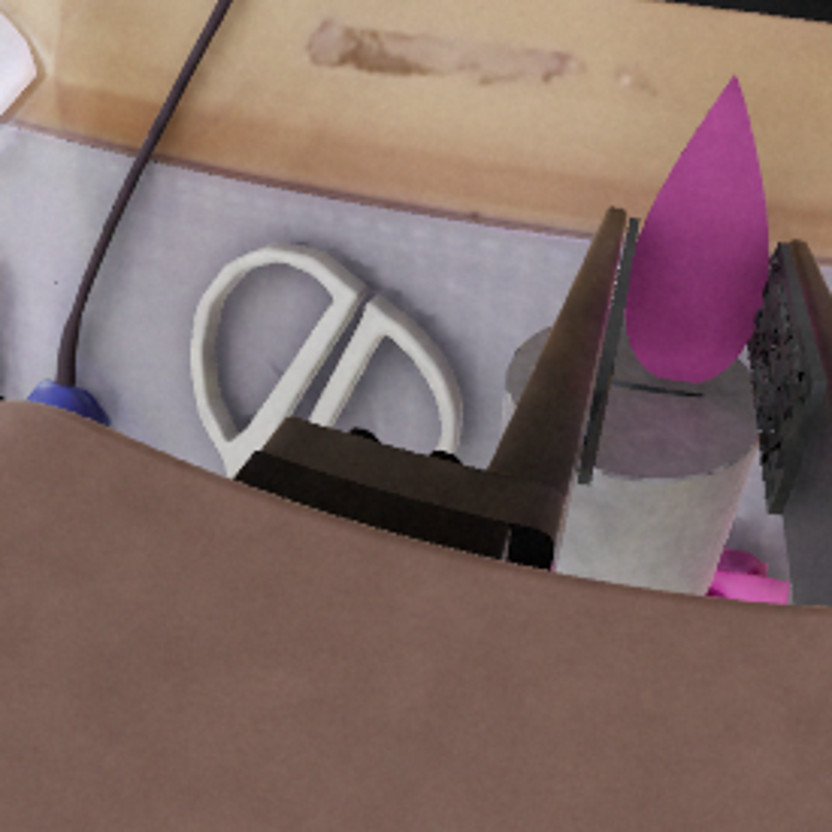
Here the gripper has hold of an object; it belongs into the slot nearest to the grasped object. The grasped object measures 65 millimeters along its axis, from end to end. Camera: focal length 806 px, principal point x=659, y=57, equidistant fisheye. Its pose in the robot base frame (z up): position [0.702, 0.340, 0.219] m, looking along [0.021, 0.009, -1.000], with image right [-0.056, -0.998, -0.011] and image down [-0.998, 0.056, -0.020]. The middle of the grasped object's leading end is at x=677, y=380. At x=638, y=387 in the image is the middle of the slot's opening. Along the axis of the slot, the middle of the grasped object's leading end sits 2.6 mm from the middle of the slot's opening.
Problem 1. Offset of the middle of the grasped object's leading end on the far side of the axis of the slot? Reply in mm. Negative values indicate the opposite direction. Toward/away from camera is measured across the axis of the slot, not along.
1.8
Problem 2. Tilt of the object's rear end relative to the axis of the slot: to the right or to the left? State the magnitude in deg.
Left, 1°
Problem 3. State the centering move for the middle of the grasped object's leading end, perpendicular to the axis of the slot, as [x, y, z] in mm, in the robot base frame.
[1.4, 7.4, 1.2]
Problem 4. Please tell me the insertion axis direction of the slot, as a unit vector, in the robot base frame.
[-0.93, 0.22, -0.28]
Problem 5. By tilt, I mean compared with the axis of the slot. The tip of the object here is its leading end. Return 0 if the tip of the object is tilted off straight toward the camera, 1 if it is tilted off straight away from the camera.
0
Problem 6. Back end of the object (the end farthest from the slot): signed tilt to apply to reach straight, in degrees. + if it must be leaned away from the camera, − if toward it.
-2°
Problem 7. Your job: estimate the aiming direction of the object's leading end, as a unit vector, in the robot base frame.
[-0.95, 0.20, -0.25]
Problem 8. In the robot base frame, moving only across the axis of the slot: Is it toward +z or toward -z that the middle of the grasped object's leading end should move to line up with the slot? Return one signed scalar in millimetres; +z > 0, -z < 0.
1.2
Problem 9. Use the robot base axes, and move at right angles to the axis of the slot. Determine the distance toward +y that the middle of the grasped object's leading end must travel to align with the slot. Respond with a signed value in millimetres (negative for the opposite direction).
7.4
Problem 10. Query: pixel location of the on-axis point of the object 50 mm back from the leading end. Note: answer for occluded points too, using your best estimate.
x=721, y=154
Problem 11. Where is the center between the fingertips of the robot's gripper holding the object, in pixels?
x=695, y=285
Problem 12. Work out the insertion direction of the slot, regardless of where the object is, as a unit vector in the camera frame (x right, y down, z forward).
[-0.16, 0.95, 0.27]
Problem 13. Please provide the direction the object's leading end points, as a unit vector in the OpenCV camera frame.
[-0.15, 0.96, 0.24]
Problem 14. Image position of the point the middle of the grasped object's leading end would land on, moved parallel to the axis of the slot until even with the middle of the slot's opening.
x=675, y=389
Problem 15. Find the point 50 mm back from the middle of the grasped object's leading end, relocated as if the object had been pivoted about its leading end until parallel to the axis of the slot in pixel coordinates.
x=726, y=158
